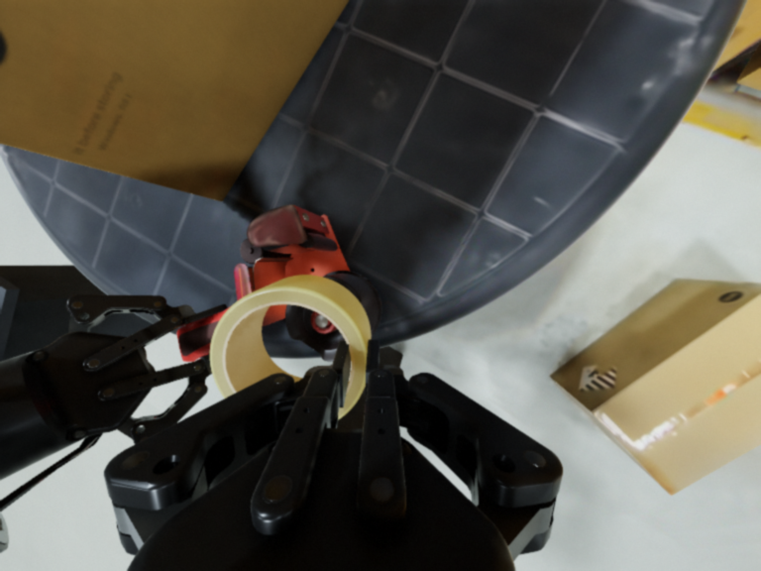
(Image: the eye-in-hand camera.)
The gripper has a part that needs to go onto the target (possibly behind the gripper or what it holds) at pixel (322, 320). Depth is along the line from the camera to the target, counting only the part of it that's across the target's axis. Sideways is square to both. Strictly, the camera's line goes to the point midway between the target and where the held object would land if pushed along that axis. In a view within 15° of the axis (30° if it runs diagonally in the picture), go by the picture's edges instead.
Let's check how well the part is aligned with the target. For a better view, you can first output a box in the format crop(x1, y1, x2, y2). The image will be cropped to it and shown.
crop(200, 220, 400, 420)
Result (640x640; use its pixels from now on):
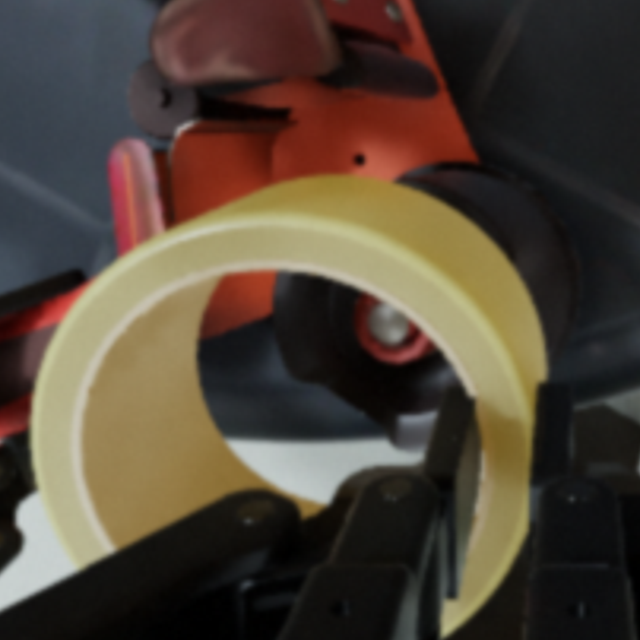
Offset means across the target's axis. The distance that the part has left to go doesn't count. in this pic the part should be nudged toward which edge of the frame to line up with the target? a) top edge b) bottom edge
a
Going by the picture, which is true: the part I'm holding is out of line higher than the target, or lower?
lower
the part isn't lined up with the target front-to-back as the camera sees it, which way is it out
back, away from the camera
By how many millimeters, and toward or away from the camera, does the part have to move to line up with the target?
10.9 mm toward the camera.
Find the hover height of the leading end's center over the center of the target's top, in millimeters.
10.3
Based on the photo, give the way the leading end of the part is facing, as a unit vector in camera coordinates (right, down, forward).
[-0.01, -0.19, 0.98]
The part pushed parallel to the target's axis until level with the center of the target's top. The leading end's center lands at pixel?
x=368, y=356
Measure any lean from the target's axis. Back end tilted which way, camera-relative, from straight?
Toward the camera.
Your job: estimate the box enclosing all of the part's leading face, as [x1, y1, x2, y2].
[154, 174, 545, 544]
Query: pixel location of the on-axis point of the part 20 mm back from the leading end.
x=327, y=400
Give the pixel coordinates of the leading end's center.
x=350, y=367
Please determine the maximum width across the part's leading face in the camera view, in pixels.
395
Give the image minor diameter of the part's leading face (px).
364
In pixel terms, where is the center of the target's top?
x=392, y=321
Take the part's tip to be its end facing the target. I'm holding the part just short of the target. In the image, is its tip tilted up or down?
Up
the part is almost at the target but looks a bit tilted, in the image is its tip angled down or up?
its tip is angled up.
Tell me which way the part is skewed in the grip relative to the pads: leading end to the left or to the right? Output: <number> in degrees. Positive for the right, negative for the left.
0
